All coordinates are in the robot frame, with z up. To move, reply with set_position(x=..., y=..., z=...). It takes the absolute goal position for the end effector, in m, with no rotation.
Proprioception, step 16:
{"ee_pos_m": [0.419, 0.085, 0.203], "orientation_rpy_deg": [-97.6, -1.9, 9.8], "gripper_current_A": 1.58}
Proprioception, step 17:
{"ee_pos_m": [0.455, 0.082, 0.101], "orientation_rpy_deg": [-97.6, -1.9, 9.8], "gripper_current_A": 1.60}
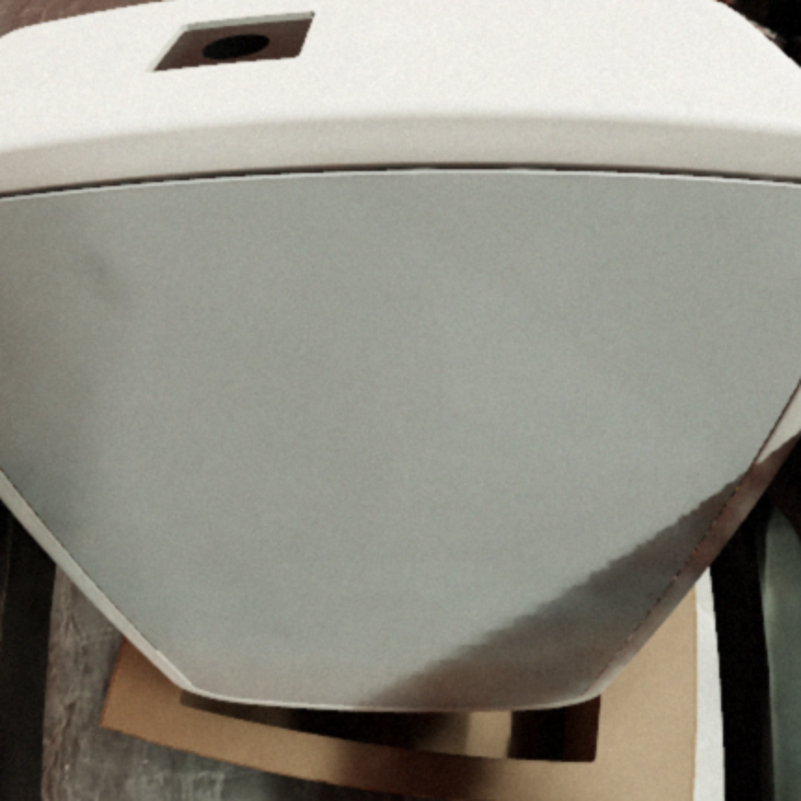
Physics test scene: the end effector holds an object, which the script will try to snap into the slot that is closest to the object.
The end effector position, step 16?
[0.419, 0.085, 0.203]
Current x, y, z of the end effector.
[0.455, 0.082, 0.101]
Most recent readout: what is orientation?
[-97.6, -1.9, 9.8]
